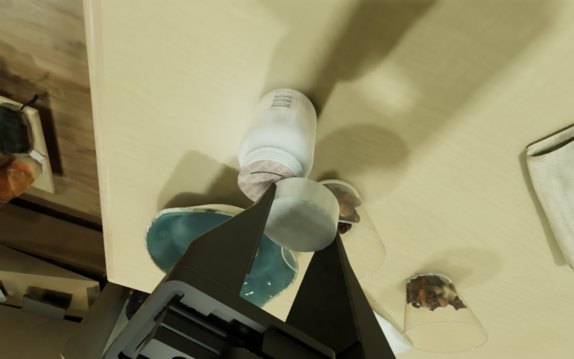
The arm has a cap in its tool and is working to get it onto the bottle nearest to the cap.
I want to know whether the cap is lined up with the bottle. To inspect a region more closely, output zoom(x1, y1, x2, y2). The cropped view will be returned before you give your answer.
zoom(200, 110, 390, 300)
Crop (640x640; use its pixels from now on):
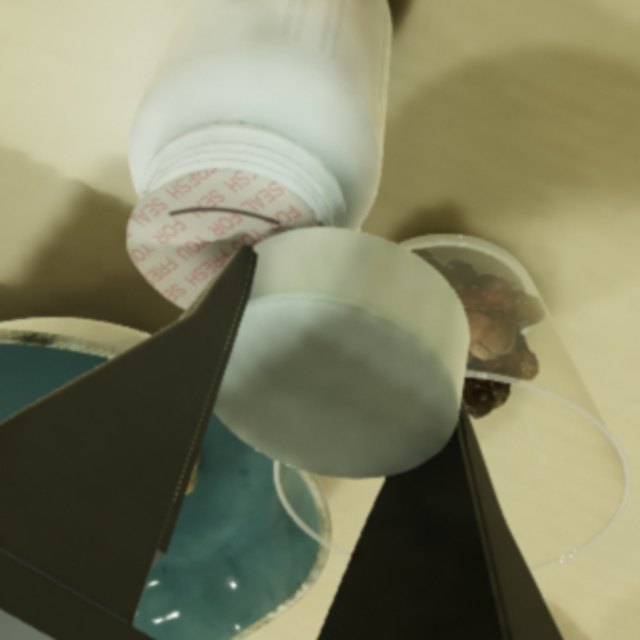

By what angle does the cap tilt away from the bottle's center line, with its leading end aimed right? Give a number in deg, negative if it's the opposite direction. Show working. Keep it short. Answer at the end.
Leading end at [343, 324]
10 mm back along its center line: [331, 365]
If it were straight, that would be at [338, 367]
The difference has a component of 7.1 px left
At about 5.9 px/mm, that's 7.1 / 5.9 = 1.2 mm
Its rear end leans asin(1.2 / 10) = 7° that way, so its leading end points right
Answer: +7

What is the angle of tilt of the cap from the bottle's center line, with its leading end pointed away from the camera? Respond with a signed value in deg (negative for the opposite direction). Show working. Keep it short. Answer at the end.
If it were straight, the cap would be seen about 46° from end-on
It's seen about 46° from end-on
Its rear end leans 46 - 46 = 0°
Answer: 0

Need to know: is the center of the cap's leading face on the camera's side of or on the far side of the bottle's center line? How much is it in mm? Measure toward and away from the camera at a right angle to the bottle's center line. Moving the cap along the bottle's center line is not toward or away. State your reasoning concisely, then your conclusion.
Leading end at [343, 324], bottle at [231, 256]
Gap along the axis ≈ 5.3 mm
Pushed straight on, it lands at [345, 303]
Its miss has a component of 26.2 px away from the camera
Scale that way ≈ 4.01 px/mm
Offset = 26.2 / 4.01 = 6.5 mm
Answer: far side, 6.5 mm
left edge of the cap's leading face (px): [224, 292]
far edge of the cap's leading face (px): [324, 402]
